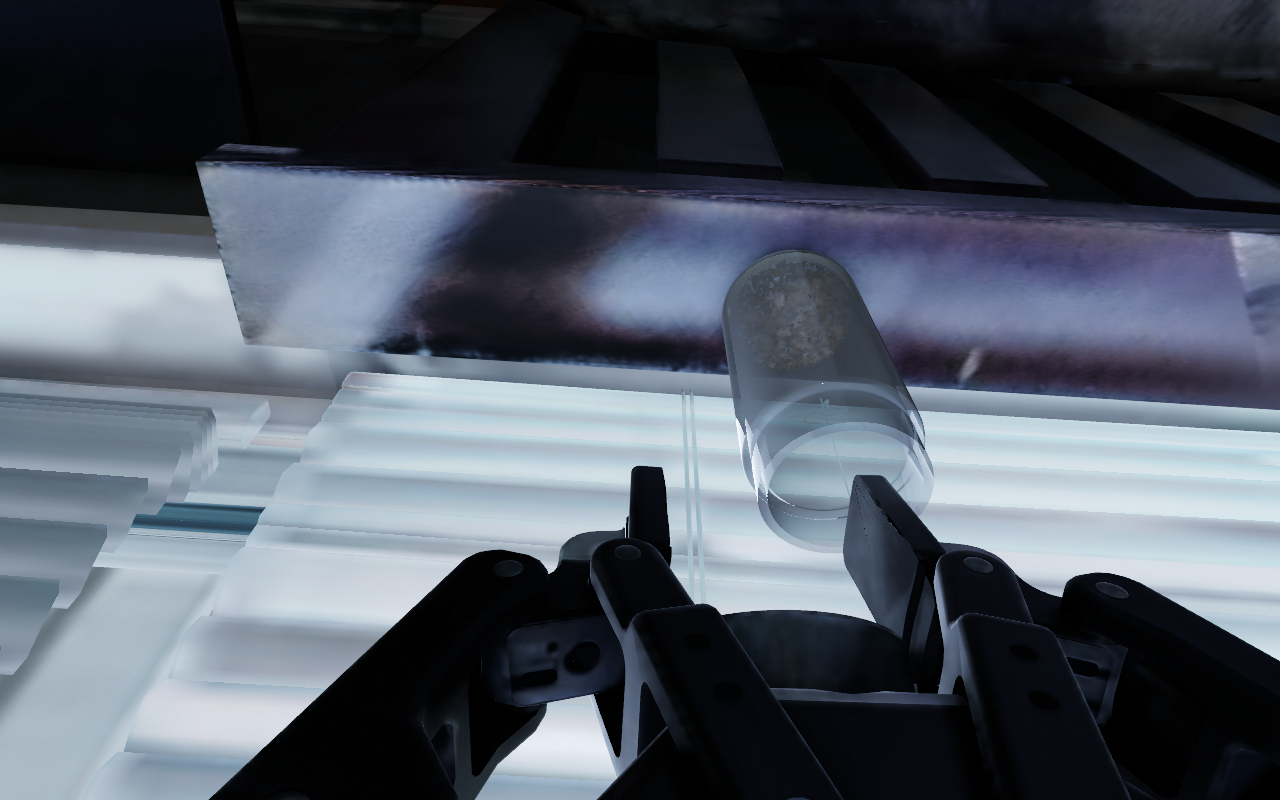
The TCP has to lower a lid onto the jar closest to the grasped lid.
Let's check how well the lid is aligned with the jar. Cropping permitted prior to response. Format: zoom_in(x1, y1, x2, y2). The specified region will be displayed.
zoom_in(420, 250, 970, 800)
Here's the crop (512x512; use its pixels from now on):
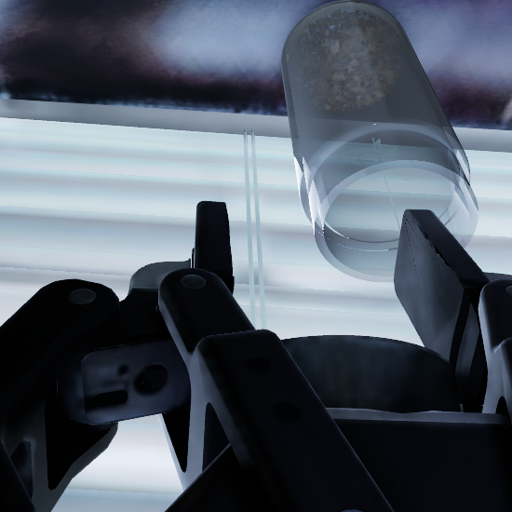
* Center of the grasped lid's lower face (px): [333, 375]
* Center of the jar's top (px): [395, 225]
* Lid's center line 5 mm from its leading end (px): [334, 402]
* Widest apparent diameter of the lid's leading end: 235 px
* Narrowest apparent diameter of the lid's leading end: 74 px
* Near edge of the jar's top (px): [384, 161]
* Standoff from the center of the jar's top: 40.0 mm
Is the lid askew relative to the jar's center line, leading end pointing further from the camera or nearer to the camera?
Nearer
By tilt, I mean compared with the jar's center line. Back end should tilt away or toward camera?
toward
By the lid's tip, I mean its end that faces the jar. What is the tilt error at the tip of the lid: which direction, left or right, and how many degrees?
Right, 6°
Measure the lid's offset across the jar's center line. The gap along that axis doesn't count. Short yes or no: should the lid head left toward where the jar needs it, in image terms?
No
